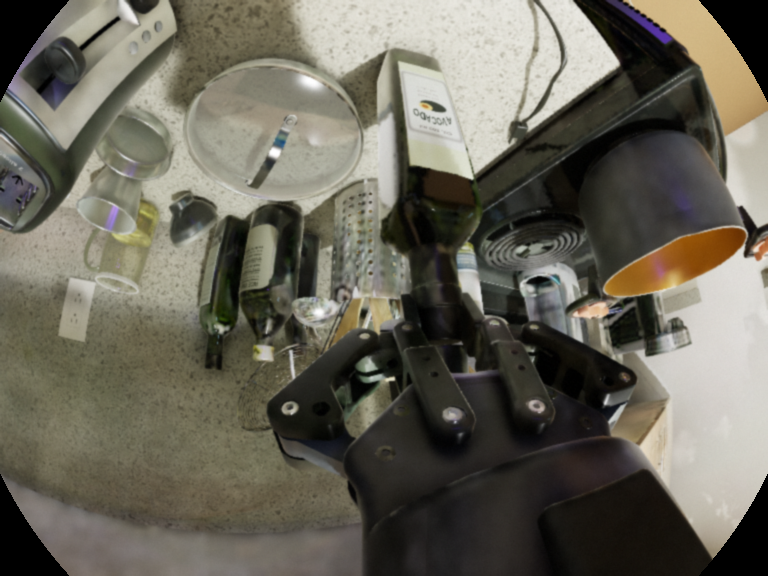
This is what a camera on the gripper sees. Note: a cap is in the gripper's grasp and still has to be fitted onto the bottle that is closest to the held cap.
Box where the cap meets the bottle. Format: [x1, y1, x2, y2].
[380, 300, 480, 400]
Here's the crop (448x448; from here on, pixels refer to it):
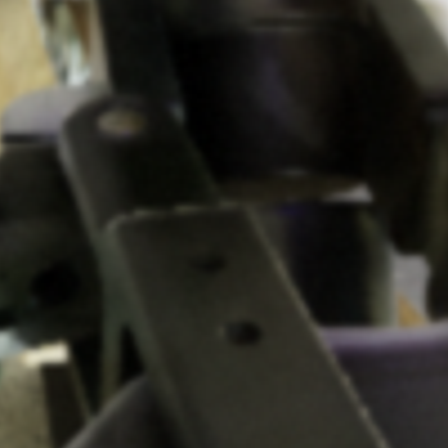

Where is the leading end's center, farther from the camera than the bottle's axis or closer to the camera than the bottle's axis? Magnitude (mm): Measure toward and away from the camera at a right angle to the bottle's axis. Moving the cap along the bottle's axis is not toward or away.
Unclear from this view: probably between 14.0 mm closer and 2.0 mm farther. A closer look or another angle would help.
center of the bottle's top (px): (266, 192)
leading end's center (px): (266, 217)
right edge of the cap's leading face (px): (389, 207)
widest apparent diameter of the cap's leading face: 246 px
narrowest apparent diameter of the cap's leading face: 32 px
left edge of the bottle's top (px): (165, 199)
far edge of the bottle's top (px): (267, 206)
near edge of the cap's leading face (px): (265, 199)
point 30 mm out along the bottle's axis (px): (279, 437)
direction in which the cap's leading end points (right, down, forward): [-0.02, -0.94, 0.33]
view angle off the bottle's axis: 82 deg
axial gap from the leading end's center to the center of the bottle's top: 3.3 mm
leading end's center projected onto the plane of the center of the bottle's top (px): (264, 190)
